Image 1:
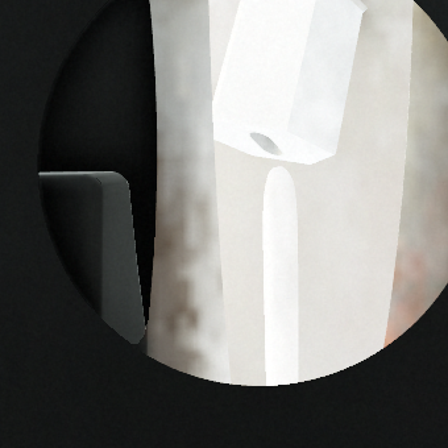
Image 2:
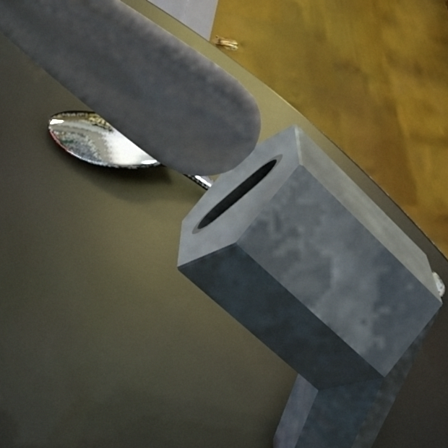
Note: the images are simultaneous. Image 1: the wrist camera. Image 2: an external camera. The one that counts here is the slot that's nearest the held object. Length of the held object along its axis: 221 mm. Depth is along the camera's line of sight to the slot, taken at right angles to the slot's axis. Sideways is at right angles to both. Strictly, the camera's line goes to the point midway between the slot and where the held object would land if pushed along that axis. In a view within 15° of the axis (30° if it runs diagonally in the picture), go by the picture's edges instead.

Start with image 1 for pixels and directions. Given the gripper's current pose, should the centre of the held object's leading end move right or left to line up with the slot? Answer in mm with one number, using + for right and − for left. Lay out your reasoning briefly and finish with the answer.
Leading end at (280, 167), slot at (266, 144)
Gap along the axis ≈ 7.5 mm
Pushed straight in, it lands at (287, 138)
Its miss has a component of 18.5 px right
Scale that way ≈ 3.84 px/mm
Offset = 18.5 / 3.84 = 4.8 mm
Answer: -4.8
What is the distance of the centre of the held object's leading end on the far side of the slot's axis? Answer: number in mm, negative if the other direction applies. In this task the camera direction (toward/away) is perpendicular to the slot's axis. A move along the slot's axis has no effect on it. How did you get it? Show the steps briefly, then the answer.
Image 1: leading end at (280, 167), slot at (266, 144)
Image 2: leading end at (245, 157), slot at (236, 194)
Let g be the gap along the axis, d the offset away from image 1's camera, and s the offset to the right in image 1
s ≈ 4.8 mm
In image 1 it looks 4.6 mm out along the axis: 0.97 g + 0.23 d = 4.6
In image 2 it looks -6.2 mm across the axis (down is positive): 0.8 d + 0.61 s = -6.2
Solving: g = 7.4 mm, d = -11.4 mm
Answer: -11.4
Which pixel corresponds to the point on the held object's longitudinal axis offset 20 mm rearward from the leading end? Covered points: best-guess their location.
(281, 252)
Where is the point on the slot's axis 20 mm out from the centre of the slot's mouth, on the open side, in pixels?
(249, 217)
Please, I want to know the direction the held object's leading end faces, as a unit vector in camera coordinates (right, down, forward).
[-0.02, -0.96, 0.27]
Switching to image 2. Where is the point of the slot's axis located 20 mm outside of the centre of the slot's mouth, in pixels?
(164, 128)
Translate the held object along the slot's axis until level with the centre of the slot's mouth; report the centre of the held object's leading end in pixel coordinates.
(272, 183)
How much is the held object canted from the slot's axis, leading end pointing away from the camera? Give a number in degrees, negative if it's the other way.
11
